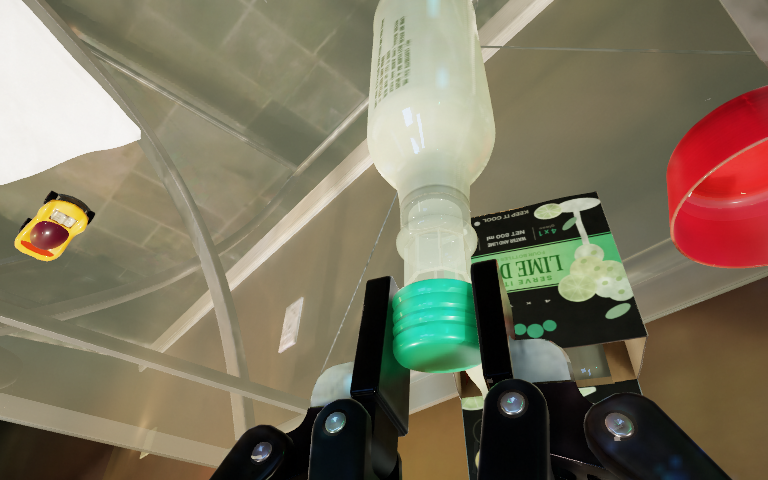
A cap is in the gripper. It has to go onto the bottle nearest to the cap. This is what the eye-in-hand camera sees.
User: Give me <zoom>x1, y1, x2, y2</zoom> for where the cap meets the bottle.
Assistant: <zoom>350, 190, 550, 390</zoom>
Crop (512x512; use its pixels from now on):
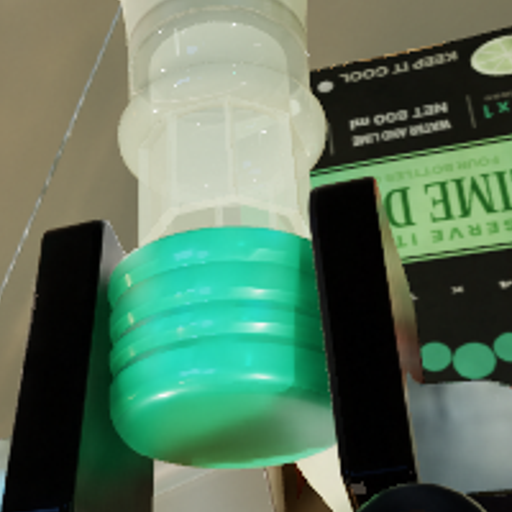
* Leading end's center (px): (225, 278)
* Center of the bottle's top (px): (227, 247)
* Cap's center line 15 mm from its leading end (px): (233, 409)
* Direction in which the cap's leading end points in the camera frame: [0.00, -0.84, 0.54]
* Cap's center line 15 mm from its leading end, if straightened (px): (231, 402)
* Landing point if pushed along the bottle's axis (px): (222, 225)
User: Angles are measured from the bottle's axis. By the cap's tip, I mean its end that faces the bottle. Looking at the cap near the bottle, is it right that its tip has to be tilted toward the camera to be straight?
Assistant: No
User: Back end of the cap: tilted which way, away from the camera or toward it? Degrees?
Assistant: Away from the camera, 6.6°
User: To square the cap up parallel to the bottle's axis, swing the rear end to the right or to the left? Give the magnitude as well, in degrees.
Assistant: Left, 0.4°
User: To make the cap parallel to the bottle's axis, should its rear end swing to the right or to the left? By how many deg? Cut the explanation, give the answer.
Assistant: Left, 0.4°
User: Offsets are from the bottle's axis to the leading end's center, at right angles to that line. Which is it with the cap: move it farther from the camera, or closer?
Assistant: Move it farther from the camera, 4 mm.
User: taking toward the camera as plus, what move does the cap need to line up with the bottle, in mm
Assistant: -4 mm
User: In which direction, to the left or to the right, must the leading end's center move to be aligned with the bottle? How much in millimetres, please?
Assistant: 0 mm
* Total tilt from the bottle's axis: 6.6°
